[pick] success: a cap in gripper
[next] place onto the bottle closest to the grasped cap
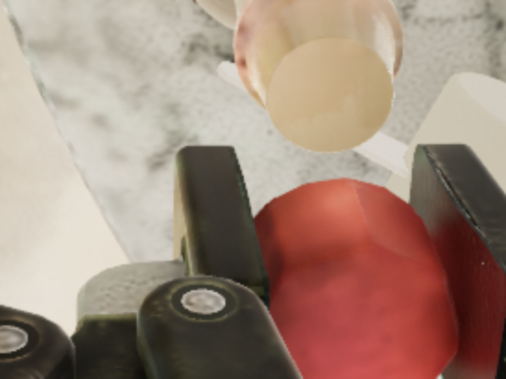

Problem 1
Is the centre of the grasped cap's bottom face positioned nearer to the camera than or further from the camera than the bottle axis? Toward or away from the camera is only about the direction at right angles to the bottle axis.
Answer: further

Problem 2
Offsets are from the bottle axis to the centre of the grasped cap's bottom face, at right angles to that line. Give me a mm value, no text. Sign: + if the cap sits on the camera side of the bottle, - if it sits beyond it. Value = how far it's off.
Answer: -6

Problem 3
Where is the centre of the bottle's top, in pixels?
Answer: [330, 96]

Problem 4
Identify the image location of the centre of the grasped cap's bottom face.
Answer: [330, 266]

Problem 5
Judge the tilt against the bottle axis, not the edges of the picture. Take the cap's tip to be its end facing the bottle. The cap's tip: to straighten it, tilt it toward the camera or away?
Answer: Away, by 5°.

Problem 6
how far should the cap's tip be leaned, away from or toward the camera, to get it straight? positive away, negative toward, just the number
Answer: +5°

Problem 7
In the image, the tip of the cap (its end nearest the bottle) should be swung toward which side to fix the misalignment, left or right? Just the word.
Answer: right

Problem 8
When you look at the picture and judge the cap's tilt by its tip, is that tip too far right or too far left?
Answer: The tip is too far left.

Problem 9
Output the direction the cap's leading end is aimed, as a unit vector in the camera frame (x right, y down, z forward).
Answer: [-0.04, -0.45, 0.89]

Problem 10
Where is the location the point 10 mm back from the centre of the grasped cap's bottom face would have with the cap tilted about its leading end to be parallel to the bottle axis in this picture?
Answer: [338, 311]

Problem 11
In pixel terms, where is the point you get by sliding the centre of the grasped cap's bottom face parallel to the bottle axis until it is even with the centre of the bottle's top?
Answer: [308, 142]
